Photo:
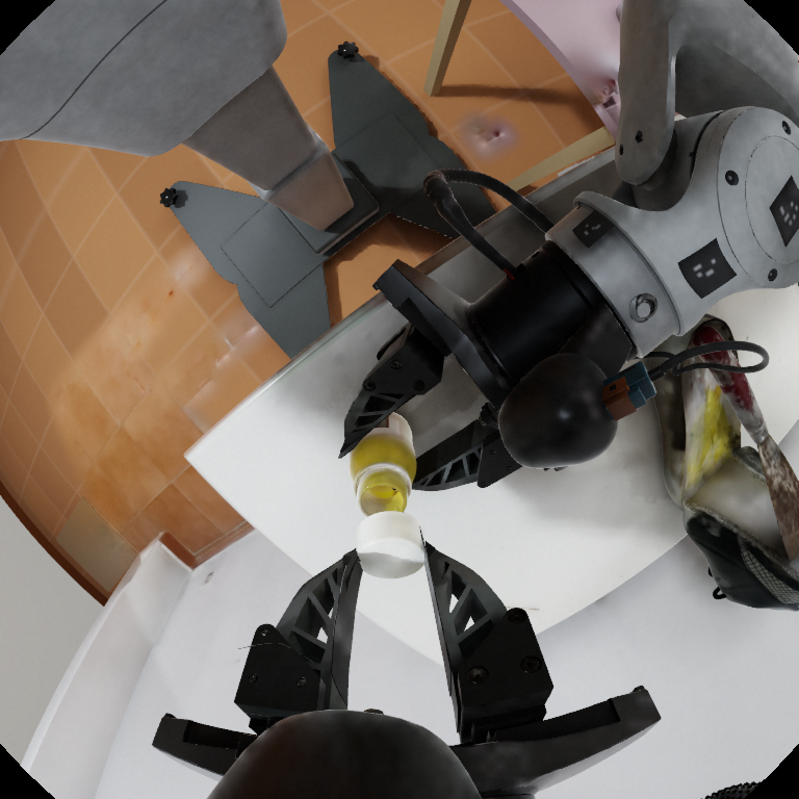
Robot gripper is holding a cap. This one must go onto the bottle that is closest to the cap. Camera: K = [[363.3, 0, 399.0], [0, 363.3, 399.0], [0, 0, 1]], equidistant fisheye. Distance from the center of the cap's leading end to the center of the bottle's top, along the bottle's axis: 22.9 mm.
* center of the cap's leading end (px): (390, 533)
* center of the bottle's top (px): (383, 504)
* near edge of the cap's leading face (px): (390, 510)
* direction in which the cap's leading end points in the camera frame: [-0.04, -0.48, 0.88]
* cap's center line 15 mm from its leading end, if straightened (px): (391, 555)
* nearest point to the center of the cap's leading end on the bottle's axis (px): (384, 533)
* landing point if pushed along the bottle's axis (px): (389, 504)
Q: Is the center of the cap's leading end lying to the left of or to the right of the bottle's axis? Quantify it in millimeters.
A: right, 2.9 mm
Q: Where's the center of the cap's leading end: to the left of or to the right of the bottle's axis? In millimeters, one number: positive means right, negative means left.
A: 2.9
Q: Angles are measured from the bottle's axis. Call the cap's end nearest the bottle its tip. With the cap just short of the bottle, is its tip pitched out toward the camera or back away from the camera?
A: Out toward the camera
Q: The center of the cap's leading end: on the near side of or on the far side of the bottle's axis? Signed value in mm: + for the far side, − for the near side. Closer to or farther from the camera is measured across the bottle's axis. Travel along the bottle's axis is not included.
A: 0.0
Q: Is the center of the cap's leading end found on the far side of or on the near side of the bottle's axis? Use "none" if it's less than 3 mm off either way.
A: none
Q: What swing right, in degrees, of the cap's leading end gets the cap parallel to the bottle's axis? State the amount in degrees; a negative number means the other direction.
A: 0
